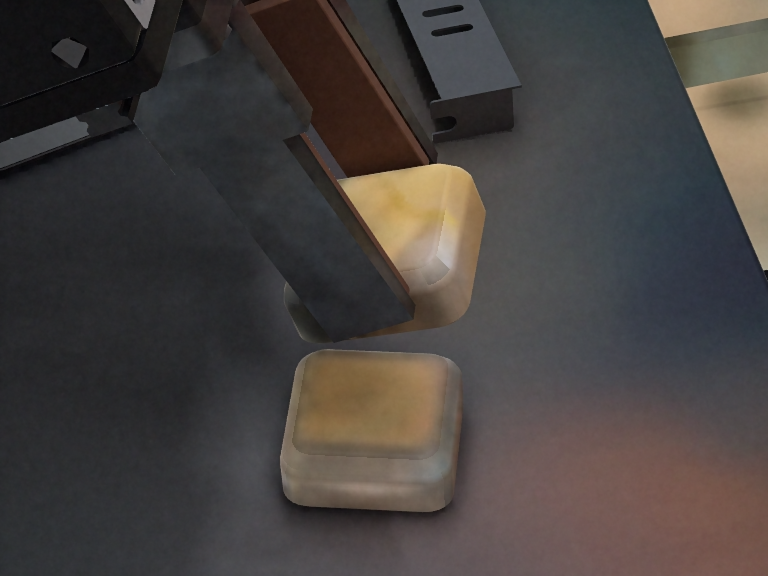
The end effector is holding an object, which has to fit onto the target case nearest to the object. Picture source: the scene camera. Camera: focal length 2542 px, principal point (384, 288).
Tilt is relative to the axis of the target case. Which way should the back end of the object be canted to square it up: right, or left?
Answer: It should be canted right.
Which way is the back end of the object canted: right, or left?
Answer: It's canted left.
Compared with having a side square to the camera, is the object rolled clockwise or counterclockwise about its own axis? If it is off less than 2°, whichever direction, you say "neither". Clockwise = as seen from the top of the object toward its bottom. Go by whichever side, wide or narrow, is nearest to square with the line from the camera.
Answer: clockwise
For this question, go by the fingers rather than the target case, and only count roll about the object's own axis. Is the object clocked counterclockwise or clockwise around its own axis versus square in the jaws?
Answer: clockwise
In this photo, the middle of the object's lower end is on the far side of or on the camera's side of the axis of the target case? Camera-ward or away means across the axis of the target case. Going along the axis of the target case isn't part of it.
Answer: camera's side
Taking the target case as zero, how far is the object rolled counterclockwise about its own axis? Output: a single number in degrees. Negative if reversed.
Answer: -2
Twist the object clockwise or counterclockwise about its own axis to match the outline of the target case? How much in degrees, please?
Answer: counterclockwise, 2°
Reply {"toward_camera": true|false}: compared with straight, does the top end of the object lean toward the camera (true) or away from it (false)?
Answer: {"toward_camera": false}
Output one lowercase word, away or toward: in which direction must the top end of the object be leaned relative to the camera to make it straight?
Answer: toward
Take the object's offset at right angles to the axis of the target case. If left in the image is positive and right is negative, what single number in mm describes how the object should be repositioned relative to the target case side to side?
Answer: +6.3 mm
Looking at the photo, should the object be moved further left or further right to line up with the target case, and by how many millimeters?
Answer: Further left, 6.3 mm
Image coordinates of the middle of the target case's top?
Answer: (370, 402)
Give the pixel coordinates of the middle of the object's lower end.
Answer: (394, 274)
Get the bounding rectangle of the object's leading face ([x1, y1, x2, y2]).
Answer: [296, 201, 490, 350]
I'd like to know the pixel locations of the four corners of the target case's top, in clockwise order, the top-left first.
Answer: (304, 345), (454, 351), (440, 462), (284, 455)
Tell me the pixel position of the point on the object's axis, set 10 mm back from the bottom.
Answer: (377, 236)
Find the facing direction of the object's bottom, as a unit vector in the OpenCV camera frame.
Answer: [0.32, 0.70, 0.63]
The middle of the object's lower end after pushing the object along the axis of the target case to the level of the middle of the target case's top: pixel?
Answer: (403, 403)
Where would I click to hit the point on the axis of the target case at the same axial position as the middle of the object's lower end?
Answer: (360, 273)
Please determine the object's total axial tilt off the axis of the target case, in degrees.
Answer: 16°
